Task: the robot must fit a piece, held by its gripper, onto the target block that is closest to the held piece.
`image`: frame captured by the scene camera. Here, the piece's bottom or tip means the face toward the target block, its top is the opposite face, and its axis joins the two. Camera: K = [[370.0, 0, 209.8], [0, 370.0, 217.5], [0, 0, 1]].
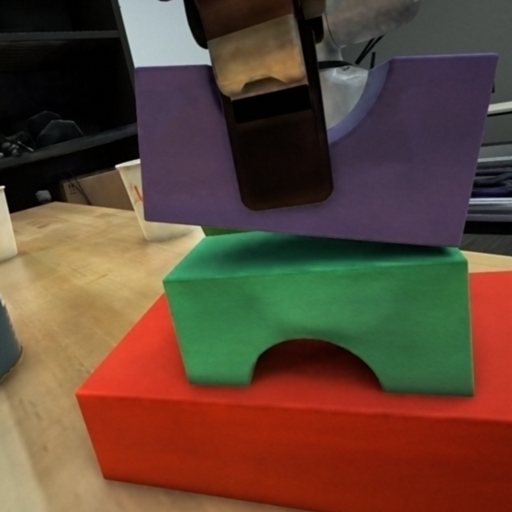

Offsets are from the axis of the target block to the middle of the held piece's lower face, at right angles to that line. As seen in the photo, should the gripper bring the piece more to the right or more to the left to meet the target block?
It should bring it more to the right.
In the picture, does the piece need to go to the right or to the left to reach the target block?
It needs to go to the right.
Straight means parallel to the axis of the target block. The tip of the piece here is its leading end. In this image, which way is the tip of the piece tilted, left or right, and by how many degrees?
Left, 12 degrees
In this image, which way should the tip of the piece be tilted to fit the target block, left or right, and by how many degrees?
Right, 12 degrees
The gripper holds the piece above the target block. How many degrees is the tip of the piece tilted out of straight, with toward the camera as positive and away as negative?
-2°
